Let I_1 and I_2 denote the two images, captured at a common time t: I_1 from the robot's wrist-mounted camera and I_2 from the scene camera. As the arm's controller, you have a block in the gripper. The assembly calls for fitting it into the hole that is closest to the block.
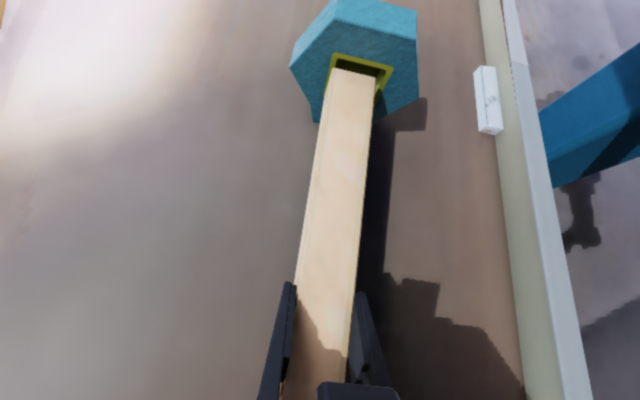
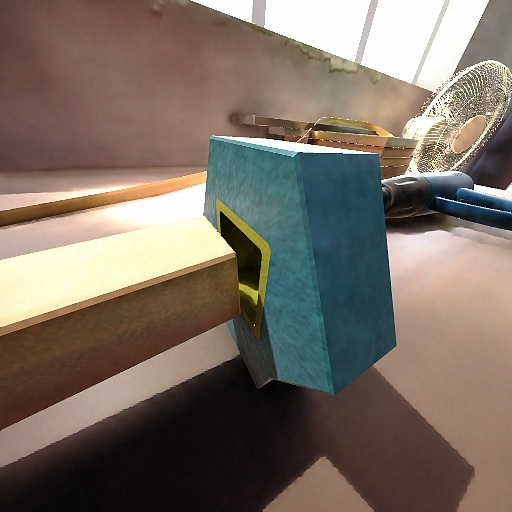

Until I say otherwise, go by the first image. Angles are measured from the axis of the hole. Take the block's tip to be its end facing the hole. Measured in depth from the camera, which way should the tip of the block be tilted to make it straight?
Away from the camera
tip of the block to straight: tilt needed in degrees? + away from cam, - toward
+5°
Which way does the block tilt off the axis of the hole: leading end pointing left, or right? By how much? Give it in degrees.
1° left
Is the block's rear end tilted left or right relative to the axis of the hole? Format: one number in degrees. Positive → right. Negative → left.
1
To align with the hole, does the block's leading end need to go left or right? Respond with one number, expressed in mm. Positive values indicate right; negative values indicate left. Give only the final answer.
5
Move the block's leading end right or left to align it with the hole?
Right
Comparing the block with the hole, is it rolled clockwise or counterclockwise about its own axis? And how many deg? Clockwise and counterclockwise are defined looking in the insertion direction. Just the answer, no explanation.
1° clockwise
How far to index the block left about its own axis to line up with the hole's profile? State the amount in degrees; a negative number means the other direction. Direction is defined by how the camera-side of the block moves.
1
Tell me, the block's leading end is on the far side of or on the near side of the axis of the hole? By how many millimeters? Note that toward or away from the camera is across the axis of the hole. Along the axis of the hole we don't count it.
0 mm
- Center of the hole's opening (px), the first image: (355, 83)
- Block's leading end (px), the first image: (348, 87)
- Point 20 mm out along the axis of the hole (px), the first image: (352, 103)
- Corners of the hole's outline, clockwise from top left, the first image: (337, 57), (387, 70), (370, 105), (327, 95)
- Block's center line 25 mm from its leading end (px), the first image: (345, 114)
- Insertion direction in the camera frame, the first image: [0.15, -0.92, 0.35]
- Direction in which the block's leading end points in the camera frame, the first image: [0.14, -0.95, 0.28]
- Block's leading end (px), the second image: (222, 264)
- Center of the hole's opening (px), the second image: (236, 266)
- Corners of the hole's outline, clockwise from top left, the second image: (219, 209), (262, 251), (254, 327), (222, 274)
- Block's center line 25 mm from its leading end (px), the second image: (162, 285)
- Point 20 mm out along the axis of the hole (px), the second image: (188, 279)
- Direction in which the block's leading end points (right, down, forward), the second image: [0.86, -0.30, 0.41]
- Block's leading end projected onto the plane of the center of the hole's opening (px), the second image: (232, 262)
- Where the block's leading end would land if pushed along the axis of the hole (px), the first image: (349, 82)
